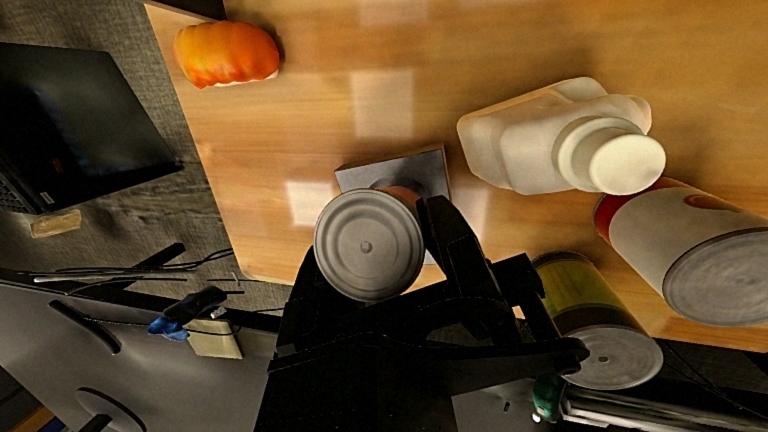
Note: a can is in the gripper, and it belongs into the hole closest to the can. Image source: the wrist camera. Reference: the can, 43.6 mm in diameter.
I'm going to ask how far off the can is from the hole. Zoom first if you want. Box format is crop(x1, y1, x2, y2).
crop(280, 130, 500, 350)
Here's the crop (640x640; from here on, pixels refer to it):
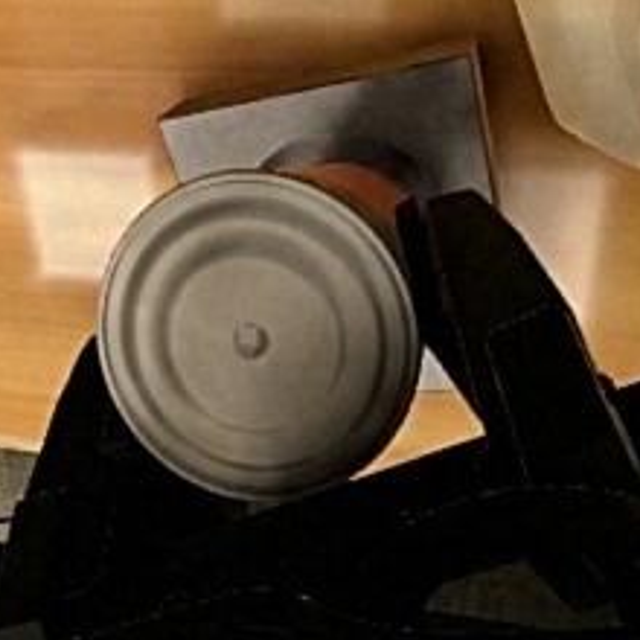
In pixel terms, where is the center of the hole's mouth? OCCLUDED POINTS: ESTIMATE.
(342, 238)
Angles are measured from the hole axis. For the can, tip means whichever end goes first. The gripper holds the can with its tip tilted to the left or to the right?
The tip is tilted to the right.
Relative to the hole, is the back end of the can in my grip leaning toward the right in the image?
No
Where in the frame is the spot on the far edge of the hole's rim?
(308, 322)
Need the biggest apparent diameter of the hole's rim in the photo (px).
220
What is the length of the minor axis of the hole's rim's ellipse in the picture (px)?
194
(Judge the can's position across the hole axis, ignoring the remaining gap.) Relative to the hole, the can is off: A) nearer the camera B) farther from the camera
B
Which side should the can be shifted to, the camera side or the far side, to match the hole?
The camera side, 1.2 mm.
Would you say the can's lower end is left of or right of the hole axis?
Right
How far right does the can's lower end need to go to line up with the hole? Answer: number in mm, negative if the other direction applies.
-2.1
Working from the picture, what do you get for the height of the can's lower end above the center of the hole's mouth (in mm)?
9.5
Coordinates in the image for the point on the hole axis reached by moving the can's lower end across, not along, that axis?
(334, 257)
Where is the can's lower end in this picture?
(341, 266)
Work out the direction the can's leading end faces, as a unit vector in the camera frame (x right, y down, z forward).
[0.25, -0.13, 0.96]
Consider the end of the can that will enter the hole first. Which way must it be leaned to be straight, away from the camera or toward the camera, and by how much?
Toward the camera, 17°
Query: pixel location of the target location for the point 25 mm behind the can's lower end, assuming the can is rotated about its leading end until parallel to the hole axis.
(315, 331)
